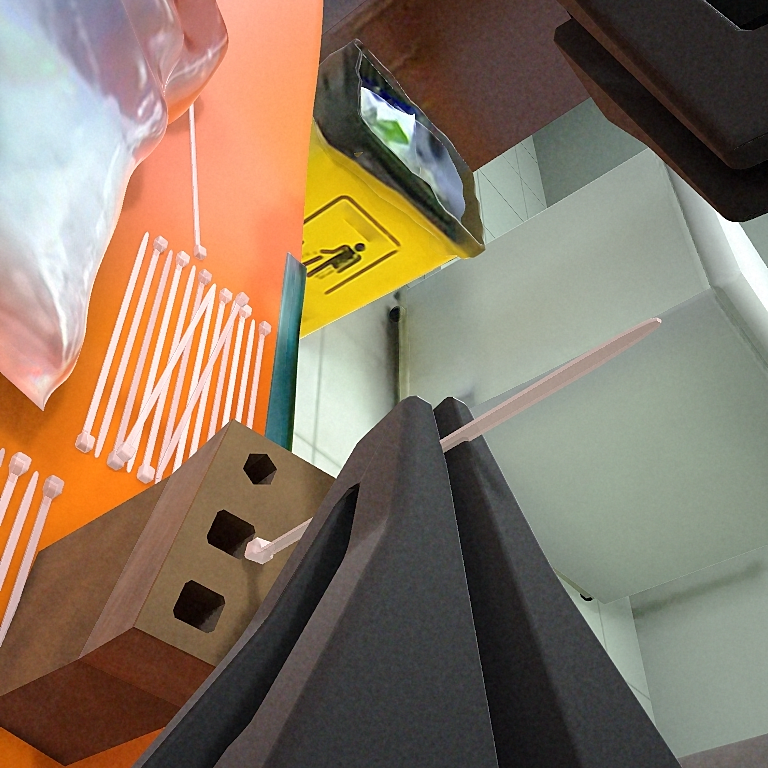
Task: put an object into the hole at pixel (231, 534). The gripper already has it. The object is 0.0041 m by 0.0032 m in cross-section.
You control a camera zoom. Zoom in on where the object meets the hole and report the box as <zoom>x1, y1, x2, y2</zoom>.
<zoom>150, 470, 340, 660</zoom>
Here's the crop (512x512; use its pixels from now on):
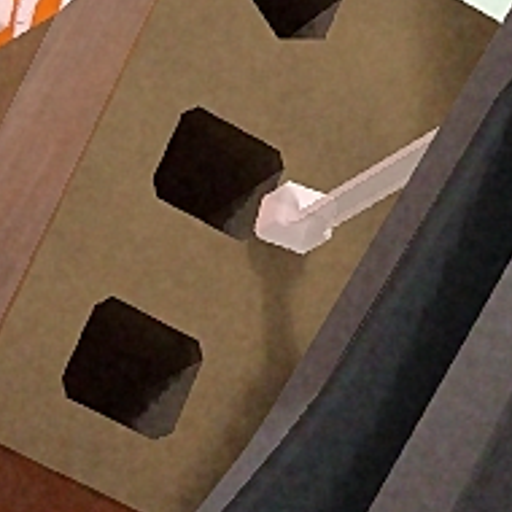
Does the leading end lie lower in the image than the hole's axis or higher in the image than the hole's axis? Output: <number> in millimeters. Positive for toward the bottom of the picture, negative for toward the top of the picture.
3.2
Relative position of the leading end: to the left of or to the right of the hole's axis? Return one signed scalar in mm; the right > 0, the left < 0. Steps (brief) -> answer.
Leading end at [283, 225], hole at [219, 173]
Gap along the axis ≈ 1.0 mm
Pushed straight in, it lands at [277, 229]
Its miss has a component of 61.8 px to the right
Scale that way ≈ 14.13 px/mm
Offset = 61.8 / 14.13 = 4.4 mm
Answer: 4.4
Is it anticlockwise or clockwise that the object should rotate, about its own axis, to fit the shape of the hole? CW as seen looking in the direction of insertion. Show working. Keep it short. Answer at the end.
Across its leading end, its midline runs from [255, 215] to [310, 235]
Matched to the hole, that would run from [256, 211] to [309, 239]
So it's rolled about 8° anticlockwise
Answer: Clockwise
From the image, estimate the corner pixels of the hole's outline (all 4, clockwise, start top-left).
[188, 100], [289, 155], [251, 247], [146, 191]
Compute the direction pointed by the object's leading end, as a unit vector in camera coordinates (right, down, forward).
[-0.50, 0.38, 0.78]
